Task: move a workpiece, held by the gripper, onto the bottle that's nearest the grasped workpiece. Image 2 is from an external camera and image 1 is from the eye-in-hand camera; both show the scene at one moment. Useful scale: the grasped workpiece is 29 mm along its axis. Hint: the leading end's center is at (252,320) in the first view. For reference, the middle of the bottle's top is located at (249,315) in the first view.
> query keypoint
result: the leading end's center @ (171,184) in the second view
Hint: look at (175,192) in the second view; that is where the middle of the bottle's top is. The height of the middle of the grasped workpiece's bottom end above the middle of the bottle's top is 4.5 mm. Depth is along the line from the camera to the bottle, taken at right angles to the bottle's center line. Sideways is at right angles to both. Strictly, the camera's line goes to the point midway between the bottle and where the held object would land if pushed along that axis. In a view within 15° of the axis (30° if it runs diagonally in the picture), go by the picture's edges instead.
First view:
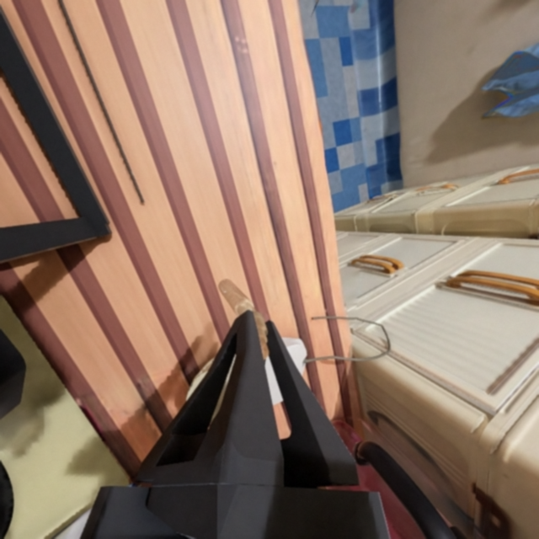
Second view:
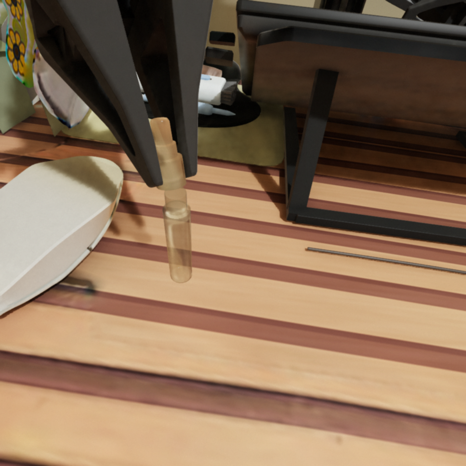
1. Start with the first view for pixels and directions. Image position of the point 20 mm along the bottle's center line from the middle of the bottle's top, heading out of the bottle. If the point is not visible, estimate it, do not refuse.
(260,328)

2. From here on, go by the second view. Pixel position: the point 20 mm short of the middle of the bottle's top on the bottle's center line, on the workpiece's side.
(173,155)

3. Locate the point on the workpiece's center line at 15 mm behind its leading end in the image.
(165,152)

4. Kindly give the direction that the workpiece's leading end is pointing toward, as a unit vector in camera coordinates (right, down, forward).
[0.05, 0.83, 0.55]

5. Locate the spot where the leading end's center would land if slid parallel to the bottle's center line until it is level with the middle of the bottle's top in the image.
(171,191)

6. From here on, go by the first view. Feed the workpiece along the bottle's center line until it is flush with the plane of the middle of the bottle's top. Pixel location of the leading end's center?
(249,317)

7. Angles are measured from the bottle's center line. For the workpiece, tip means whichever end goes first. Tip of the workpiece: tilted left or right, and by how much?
Right by 15°

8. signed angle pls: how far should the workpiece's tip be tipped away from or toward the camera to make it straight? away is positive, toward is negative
+6°

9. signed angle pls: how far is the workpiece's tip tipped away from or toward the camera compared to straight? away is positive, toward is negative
-6°

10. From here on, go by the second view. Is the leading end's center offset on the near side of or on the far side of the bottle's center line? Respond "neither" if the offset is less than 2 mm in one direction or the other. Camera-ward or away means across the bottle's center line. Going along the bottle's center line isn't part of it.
neither
